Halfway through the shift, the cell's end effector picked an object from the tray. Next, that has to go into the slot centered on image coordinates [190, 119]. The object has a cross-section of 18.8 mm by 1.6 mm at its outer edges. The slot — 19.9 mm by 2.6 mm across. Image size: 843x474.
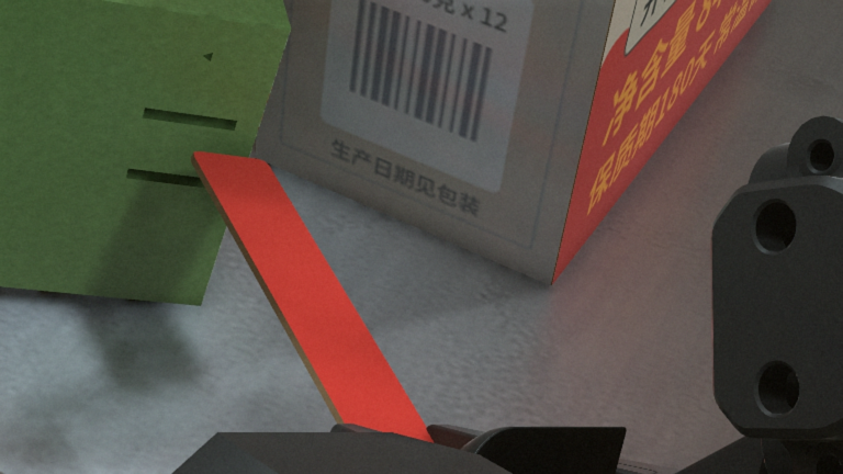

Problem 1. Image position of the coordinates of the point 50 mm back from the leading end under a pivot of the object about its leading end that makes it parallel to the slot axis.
(262, 318)
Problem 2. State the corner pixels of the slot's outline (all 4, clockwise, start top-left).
(144, 107), (237, 120), (234, 130), (142, 117)
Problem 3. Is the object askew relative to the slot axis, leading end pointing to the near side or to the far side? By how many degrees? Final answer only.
near side, 8 degrees
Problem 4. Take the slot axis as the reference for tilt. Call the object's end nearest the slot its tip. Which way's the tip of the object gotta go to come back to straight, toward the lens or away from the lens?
Away
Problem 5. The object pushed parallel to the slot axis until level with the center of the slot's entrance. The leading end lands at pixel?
(222, 136)
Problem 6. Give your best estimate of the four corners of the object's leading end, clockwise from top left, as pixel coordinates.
(191, 150), (265, 159), (261, 165), (188, 156)
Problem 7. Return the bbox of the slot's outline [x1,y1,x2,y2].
[142, 107, 237, 130]
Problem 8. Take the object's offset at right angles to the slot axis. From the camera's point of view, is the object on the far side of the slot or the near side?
The far side
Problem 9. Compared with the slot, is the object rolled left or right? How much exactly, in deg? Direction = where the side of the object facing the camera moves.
right, 11 degrees
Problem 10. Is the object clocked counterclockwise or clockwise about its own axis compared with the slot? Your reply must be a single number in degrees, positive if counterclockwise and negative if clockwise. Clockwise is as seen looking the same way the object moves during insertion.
-11
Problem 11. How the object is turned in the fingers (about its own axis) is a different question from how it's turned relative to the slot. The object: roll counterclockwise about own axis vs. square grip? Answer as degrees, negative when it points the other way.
0
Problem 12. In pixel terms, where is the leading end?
(227, 158)
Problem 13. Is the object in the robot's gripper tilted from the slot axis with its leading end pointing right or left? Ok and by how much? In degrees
left, 13 degrees
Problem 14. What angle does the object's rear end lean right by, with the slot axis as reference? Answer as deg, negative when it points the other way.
+13
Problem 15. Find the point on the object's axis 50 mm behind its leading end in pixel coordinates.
(324, 325)
